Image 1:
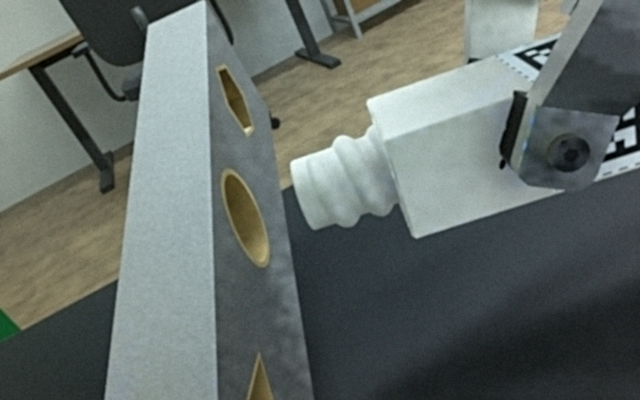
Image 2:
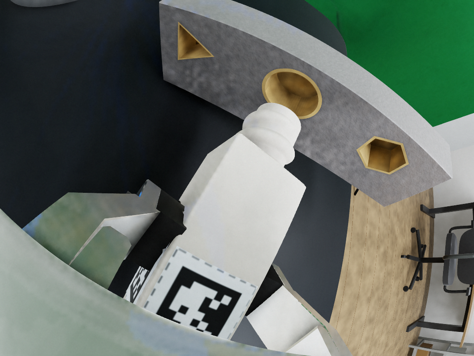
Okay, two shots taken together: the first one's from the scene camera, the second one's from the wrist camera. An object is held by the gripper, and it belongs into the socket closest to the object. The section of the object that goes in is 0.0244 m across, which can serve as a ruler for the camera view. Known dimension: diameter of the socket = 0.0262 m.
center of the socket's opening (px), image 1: (246, 217)
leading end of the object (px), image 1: (302, 196)
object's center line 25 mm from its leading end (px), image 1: (388, 167)
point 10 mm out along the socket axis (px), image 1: (279, 204)
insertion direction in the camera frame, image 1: [-0.92, 0.35, 0.16]
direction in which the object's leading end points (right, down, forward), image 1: [-0.94, 0.31, 0.10]
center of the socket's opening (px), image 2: (291, 95)
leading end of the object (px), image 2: (279, 119)
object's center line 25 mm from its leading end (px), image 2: (253, 167)
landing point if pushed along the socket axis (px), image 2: (291, 96)
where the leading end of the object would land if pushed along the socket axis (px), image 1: (247, 217)
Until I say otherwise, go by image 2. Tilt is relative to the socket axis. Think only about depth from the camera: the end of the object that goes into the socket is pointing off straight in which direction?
Toward the camera
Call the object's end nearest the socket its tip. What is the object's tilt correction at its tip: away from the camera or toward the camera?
The tip needs 4° away from the camera.
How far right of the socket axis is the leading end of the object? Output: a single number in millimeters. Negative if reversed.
+0.4
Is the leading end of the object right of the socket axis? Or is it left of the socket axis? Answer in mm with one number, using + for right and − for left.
+0.4
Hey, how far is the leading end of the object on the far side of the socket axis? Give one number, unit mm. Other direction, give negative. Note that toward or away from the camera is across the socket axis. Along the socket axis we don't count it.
+0.5
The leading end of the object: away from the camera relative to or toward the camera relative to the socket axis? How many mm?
0.5 mm away
